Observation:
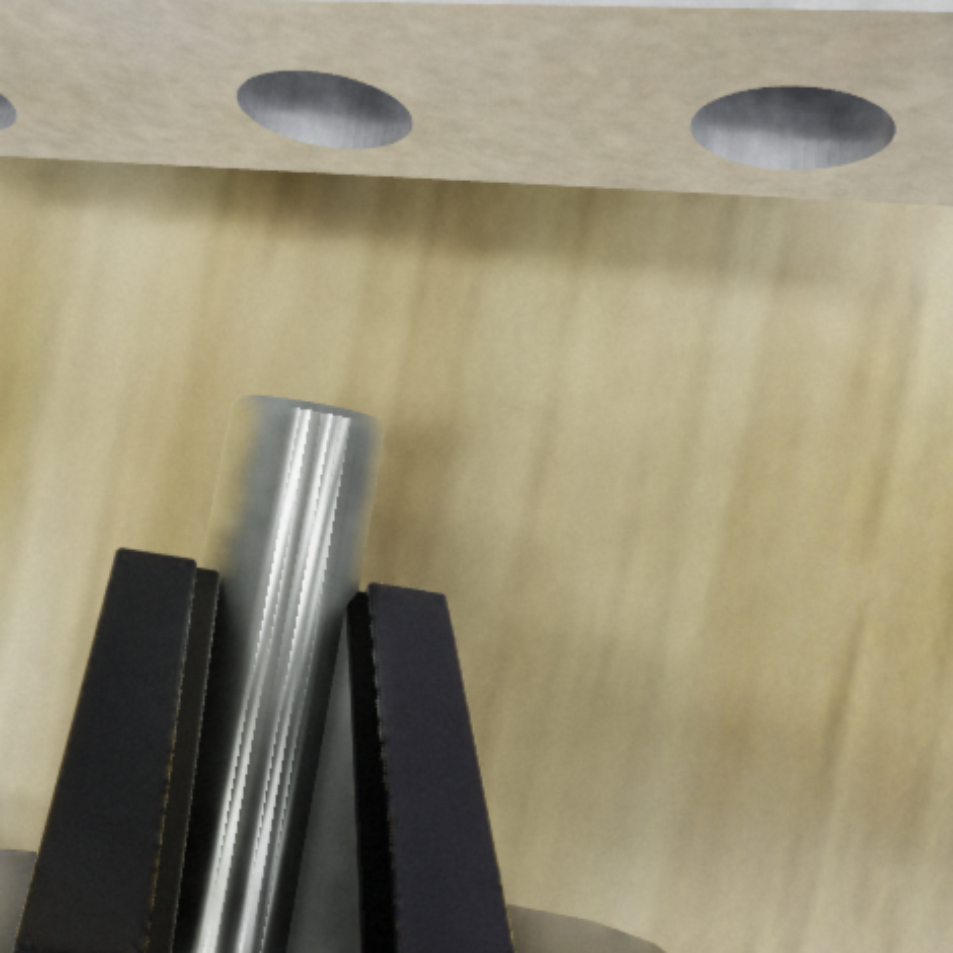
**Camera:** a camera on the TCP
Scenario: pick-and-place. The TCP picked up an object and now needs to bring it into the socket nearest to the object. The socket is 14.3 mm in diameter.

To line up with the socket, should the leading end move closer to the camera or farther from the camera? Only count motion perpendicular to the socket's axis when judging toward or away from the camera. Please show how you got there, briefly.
Leading end at (310, 408), socket at (324, 112)
Gap along the axis ≈ 24.5 mm
Pushed straight in, it lands at (362, 98)
Its miss has a component of 20.1 px closer to the camera
Scale that way ≈ 5.27 px/mm
Offset = 20.1 / 5.27 = 3.8 mm
Final answer: farther
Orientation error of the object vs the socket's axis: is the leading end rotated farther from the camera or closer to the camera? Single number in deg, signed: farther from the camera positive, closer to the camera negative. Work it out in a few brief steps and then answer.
If it were straight, the object would be seen about 79° from end-on
It's seen about 85° from end-on
Its rear end leans 85 - 79 = 6° farther from the camera, so its leading end points closer to the camera
Final answer: -6
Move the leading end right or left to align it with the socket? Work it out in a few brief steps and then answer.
Leading end at (310, 408), socket at (324, 112)
Gap along the axis ≈ 24.5 mm
Pushed straight in, it lands at (362, 98)
Its miss has a component of 35.0 px right
Scale that way ≈ 12.71 px/mm
Offset = 35.0 / 12.71 = 2.8 mm
Final answer: left
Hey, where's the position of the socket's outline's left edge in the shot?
(236, 96)
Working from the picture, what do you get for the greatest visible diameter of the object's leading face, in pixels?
156 px
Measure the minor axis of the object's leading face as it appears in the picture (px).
13 px
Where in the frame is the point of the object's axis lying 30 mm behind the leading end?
(230, 859)
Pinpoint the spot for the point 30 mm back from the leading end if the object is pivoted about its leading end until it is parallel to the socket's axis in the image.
(231, 870)
